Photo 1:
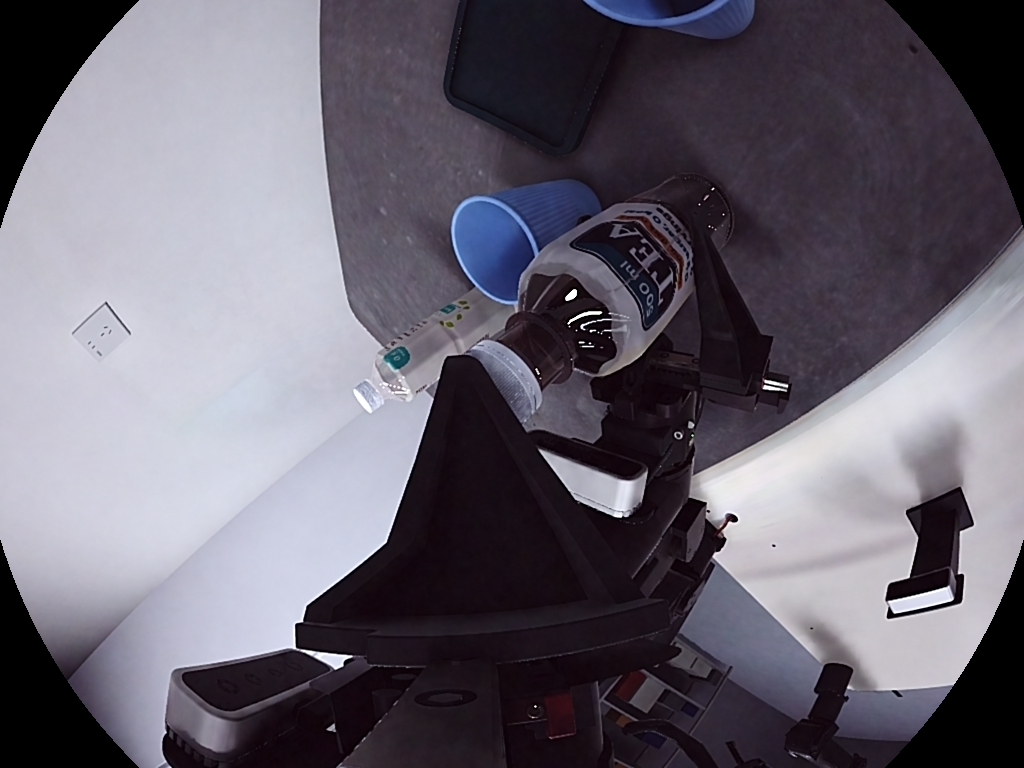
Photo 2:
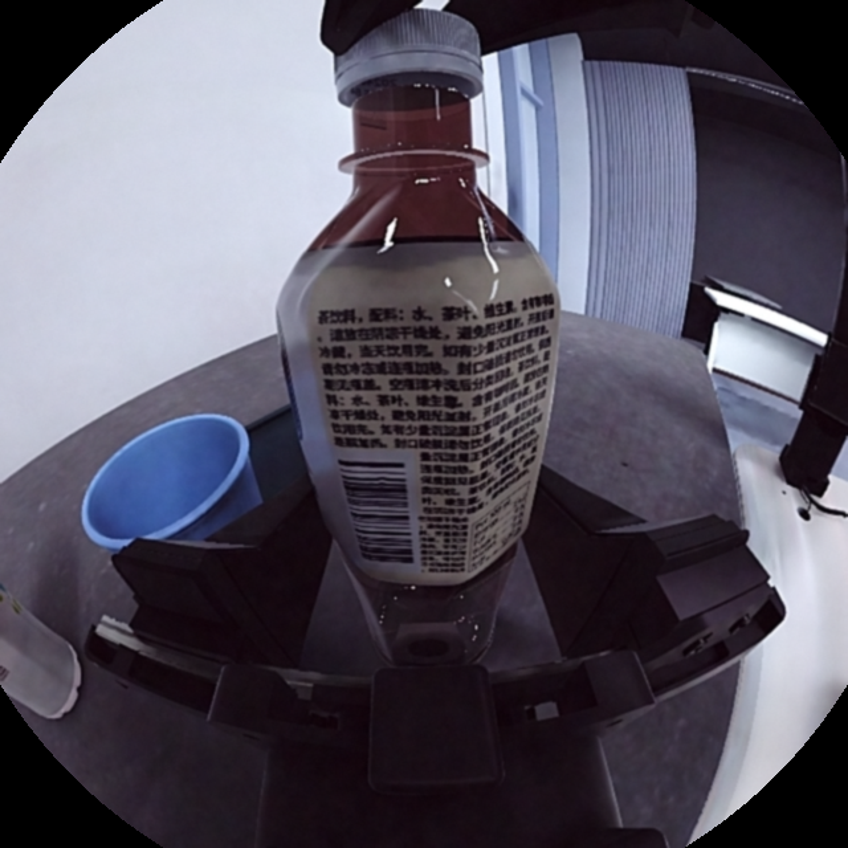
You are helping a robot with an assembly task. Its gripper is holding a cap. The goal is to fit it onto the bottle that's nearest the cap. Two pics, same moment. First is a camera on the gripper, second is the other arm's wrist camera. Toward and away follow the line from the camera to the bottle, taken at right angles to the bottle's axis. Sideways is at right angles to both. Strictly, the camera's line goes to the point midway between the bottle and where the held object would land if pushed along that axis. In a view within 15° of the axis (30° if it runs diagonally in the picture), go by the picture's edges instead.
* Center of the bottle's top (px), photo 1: (513, 370)
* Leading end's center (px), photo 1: (508, 375)
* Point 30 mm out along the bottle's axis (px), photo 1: (450, 425)
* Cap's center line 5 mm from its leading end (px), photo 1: (498, 384)
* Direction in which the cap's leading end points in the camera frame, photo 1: [0.66, -0.62, 0.43]
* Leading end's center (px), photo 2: (410, 93)
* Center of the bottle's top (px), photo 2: (411, 104)
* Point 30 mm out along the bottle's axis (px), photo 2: (406, 3)
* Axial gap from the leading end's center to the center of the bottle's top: 2.9 mm
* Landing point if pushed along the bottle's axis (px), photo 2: (411, 104)
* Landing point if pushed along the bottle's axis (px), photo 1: (513, 371)

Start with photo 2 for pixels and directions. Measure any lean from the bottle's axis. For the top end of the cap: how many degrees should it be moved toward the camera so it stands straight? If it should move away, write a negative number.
-3°

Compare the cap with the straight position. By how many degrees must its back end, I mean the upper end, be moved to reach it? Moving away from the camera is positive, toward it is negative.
+3°

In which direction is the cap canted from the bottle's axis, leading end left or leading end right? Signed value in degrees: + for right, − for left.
2

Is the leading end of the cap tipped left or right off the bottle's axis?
Right

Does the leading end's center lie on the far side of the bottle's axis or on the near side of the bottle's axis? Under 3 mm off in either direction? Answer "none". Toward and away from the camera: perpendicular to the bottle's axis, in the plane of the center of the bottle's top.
none
